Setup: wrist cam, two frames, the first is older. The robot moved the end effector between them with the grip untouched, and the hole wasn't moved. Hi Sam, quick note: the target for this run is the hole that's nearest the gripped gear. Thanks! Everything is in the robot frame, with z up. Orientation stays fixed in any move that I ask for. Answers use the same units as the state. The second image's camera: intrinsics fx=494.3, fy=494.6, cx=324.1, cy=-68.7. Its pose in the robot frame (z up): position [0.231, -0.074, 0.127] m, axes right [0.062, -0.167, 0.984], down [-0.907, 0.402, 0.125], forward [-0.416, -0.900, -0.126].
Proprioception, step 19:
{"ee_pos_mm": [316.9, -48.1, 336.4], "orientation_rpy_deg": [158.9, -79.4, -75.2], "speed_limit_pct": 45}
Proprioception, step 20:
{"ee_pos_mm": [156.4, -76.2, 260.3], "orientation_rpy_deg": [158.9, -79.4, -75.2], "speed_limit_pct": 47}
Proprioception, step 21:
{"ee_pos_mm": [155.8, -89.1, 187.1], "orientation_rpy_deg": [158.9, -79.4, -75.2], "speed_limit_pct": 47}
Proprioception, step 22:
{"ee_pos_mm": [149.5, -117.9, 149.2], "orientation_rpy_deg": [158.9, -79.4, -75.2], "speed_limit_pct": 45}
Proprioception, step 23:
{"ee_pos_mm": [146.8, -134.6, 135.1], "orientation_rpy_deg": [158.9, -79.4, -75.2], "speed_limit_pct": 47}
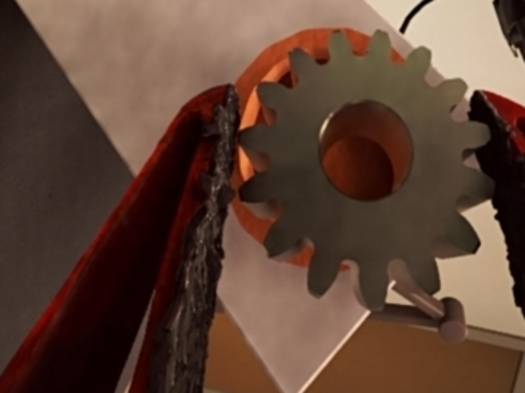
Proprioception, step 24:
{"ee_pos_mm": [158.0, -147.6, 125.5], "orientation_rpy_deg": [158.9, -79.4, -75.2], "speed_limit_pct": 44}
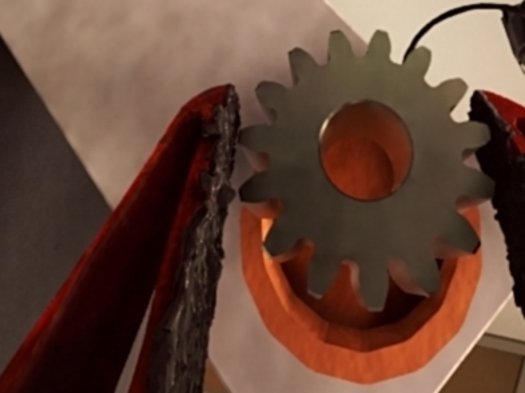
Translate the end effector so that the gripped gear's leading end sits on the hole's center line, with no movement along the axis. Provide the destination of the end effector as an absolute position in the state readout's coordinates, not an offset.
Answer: [151.0, -139.5, 127.4]

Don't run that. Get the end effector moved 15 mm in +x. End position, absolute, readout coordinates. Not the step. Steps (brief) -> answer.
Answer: Now at [158.0, -147.6, 125.5]
Move by [15.0, 0.0, 0.0]
x: 158.0 + 15.0 = 173.0
y: -147.6 + 0.0 = -147.6
z: 125.5 + 0.0 = 125.5
=> [173.0, -147.6, 125.5]

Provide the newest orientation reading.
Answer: [158.9, -79.4, -75.2]

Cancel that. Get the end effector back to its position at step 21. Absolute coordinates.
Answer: [155.8, -89.1, 187.1]
